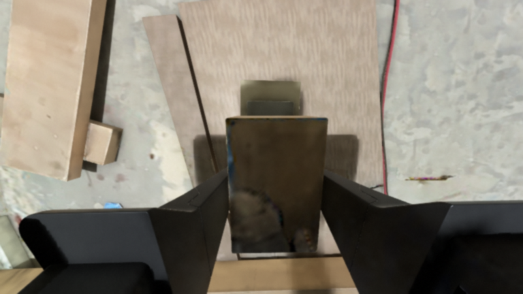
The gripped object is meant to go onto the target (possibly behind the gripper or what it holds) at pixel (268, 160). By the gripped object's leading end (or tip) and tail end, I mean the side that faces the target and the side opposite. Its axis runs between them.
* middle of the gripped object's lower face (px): (270, 168)
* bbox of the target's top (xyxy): [245, 100, 294, 213]
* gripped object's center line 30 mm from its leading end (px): (274, 185)
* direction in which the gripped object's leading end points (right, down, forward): [-0.02, -0.21, 0.98]
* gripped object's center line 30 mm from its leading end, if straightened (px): (274, 185)
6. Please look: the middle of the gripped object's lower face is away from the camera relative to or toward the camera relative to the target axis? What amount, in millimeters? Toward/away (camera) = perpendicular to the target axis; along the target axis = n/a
toward, 3.0 mm
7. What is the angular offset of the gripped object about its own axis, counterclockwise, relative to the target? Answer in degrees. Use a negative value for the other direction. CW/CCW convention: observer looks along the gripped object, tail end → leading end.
1
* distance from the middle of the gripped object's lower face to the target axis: 3.1 mm
